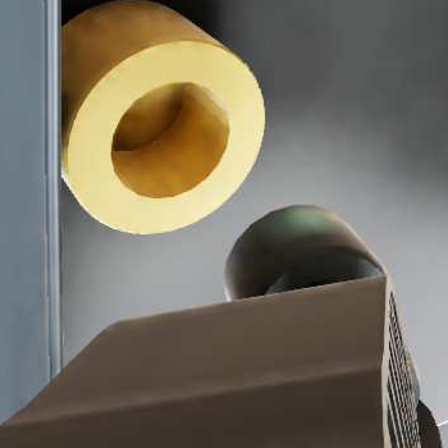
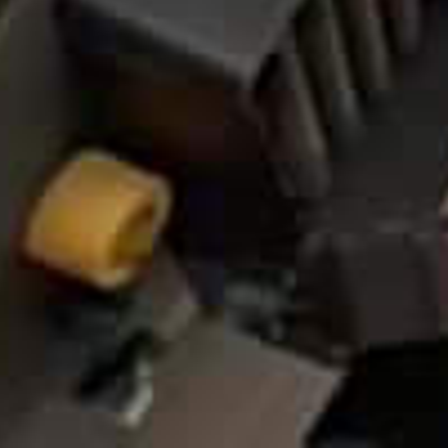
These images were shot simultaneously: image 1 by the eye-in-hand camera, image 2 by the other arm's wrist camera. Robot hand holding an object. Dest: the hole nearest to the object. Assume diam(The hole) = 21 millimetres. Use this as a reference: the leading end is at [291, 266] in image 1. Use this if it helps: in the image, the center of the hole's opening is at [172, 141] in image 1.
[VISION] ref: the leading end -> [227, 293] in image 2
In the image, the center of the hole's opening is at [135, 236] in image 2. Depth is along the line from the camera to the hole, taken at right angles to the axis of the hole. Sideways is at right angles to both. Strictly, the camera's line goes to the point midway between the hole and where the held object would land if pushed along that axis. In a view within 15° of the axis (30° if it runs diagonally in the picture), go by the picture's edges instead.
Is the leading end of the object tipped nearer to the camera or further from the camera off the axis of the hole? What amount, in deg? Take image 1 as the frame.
14° further
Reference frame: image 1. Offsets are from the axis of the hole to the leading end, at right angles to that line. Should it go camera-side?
Yes.
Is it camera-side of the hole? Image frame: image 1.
No.
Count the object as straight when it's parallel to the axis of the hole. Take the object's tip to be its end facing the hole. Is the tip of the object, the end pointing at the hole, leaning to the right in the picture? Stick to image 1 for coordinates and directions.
Yes
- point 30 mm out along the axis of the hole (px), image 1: [261, 234]
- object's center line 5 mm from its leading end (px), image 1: [302, 284]
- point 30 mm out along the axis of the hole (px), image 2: [240, 282]
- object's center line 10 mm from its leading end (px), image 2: [268, 301]
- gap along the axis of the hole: 30.4 mm
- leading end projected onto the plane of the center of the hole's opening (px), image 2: [119, 245]
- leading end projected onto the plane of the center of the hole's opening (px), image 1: [199, 171]
